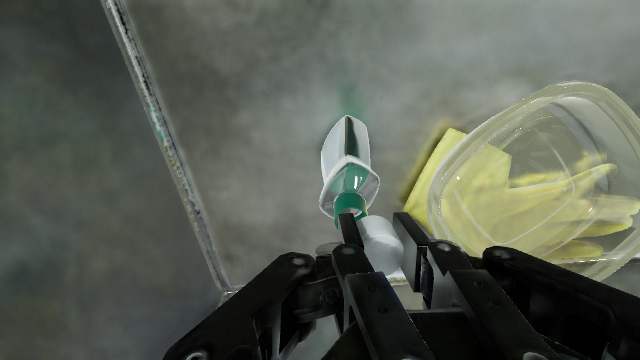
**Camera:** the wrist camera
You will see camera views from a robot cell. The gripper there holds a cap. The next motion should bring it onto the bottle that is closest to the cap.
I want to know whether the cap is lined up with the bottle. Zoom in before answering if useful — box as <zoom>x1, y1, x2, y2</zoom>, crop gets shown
<zoom>270, 120, 450, 300</zoom>
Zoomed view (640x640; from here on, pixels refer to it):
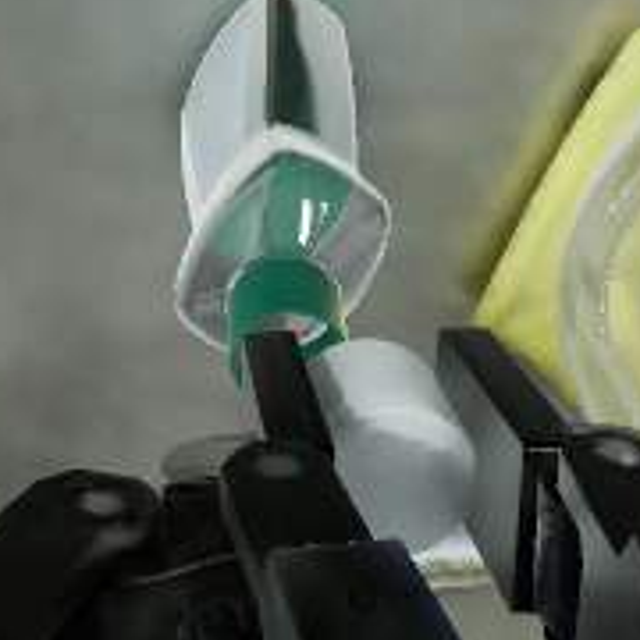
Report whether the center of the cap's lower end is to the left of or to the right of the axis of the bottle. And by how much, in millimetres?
9.5 mm right
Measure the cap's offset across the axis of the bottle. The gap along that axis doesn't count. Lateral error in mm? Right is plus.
9.5 mm
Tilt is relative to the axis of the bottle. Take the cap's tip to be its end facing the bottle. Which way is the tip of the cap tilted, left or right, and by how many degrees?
Left, 7 degrees
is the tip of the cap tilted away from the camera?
yes
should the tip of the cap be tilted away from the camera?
no
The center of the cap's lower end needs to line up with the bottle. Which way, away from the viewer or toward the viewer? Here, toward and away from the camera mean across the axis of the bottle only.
away
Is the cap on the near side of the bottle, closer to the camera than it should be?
Yes
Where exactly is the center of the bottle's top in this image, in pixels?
(289, 360)
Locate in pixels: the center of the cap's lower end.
(360, 412)
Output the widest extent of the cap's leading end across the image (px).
165
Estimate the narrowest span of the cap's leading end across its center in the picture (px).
141
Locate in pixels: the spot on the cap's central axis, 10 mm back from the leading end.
(376, 450)
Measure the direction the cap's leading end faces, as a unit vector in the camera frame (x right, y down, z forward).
[-0.07, -0.35, 0.94]
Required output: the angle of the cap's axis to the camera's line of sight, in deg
32
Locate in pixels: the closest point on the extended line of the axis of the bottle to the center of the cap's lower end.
(302, 483)
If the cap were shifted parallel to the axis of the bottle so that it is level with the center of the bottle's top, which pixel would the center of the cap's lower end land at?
(339, 294)
